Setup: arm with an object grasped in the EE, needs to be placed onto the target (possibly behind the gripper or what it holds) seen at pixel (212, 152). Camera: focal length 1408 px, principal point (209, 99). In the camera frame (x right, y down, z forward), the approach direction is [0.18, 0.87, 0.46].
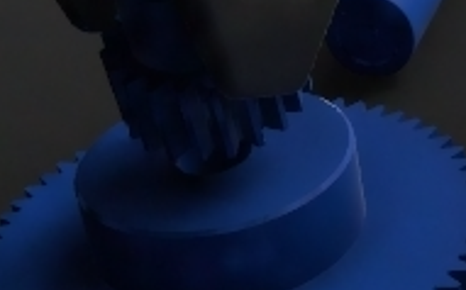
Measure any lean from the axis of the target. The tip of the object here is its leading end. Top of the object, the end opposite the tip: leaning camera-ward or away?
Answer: Camera-ward
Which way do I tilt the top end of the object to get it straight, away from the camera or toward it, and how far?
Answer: Away from the camera, 12.0 degrees
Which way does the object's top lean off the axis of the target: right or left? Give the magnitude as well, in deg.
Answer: Left, 3.9°
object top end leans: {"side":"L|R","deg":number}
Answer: {"side":"L","deg":3.9}
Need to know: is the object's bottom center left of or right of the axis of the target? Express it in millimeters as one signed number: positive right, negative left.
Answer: 1.9
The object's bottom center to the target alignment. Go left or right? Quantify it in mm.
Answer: Left, 1.9 mm
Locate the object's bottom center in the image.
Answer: (216, 94)
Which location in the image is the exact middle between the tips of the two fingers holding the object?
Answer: (187, 61)
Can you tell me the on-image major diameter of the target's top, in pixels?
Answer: 285 px
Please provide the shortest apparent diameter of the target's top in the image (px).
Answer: 141 px
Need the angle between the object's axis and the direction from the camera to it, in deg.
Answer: 50.5°
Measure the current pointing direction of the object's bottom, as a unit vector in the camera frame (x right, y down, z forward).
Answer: [0.22, 0.74, 0.64]
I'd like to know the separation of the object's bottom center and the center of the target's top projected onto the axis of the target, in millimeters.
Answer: 7.4 mm
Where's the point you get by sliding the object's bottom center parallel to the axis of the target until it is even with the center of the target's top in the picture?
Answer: (227, 148)
